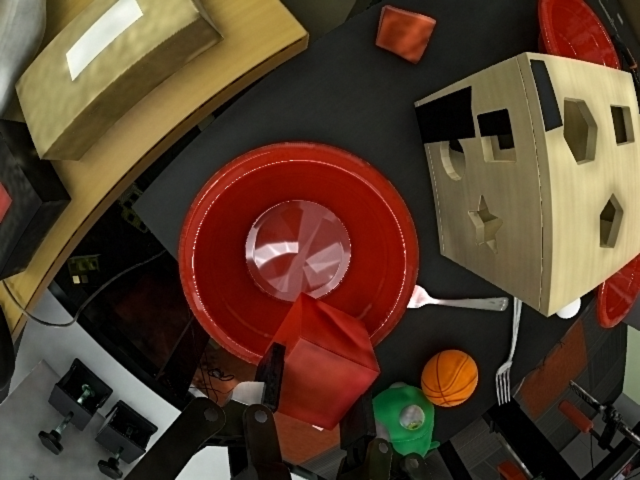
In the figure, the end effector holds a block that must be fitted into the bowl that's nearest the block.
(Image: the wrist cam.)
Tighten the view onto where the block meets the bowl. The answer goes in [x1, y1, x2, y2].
[110, 70, 490, 450]
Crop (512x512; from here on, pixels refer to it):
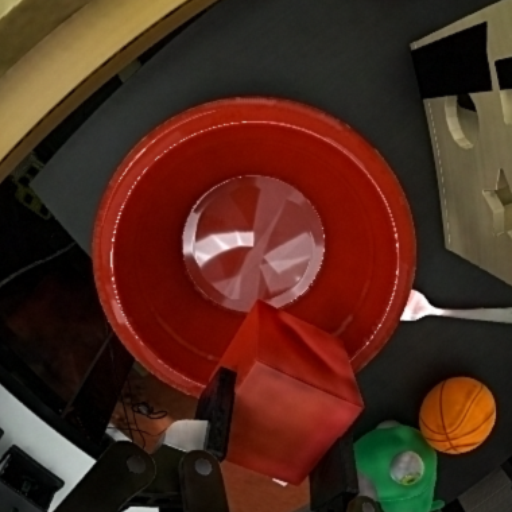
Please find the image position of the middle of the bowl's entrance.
[257, 273]
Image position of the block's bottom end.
[275, 359]
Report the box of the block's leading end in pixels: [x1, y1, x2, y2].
[208, 297, 343, 411]
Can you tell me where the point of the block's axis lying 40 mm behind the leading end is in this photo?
[286, 413]
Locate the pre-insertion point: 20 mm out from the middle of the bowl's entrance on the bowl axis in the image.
[259, 287]
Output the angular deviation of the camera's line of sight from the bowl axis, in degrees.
19 degrees
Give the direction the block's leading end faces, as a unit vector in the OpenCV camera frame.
[-0.12, -0.22, 0.97]
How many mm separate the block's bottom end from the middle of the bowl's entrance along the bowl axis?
32.6 mm
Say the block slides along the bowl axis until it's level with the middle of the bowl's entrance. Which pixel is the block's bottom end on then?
[270, 328]
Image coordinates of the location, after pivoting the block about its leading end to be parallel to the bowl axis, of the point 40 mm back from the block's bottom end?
[284, 413]
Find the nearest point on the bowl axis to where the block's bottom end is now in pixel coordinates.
[260, 298]
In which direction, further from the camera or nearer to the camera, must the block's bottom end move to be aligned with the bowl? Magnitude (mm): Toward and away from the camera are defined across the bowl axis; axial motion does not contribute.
Nearer, 31.8 mm
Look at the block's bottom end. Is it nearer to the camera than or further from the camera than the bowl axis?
Further
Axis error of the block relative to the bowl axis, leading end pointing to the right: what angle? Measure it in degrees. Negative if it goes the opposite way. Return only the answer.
-1
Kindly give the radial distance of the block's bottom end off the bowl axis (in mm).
31.9 mm
